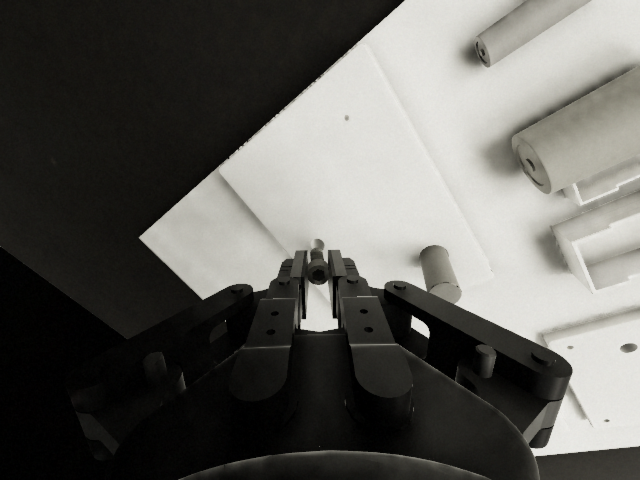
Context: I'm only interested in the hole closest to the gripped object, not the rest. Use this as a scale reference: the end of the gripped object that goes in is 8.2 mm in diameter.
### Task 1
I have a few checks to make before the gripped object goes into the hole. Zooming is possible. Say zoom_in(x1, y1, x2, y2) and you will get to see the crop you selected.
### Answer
zoom_in(260, 210, 360, 310)
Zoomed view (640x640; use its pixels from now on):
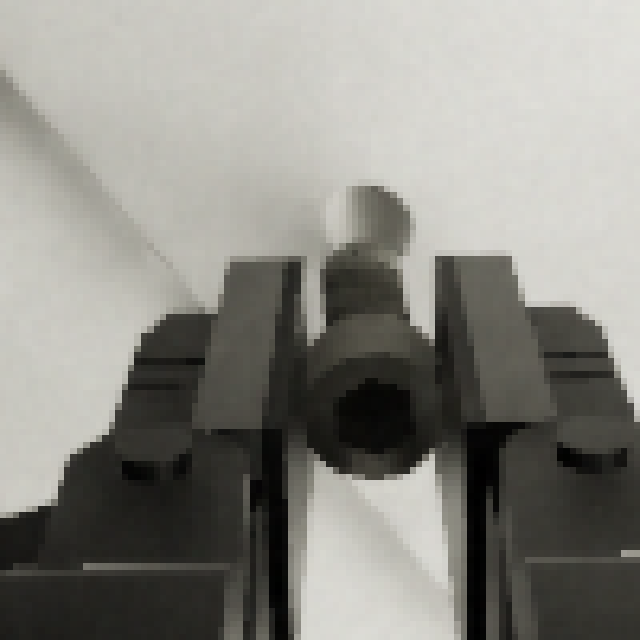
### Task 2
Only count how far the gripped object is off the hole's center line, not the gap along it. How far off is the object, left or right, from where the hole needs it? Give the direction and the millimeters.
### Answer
1 mm right
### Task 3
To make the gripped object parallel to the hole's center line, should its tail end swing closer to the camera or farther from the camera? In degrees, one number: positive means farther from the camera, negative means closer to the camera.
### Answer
11
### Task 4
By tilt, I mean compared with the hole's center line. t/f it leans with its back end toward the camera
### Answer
true
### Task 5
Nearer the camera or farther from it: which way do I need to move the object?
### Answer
Nearer the camera.
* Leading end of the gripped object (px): (362, 276)
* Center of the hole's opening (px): (368, 223)
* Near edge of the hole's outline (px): (382, 188)
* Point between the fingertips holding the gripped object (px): (372, 388)
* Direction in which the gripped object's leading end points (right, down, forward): [-0.05, -0.39, 0.92]
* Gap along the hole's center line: 6 mm
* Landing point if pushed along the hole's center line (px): (373, 246)
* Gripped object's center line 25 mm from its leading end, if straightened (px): (305, 425)
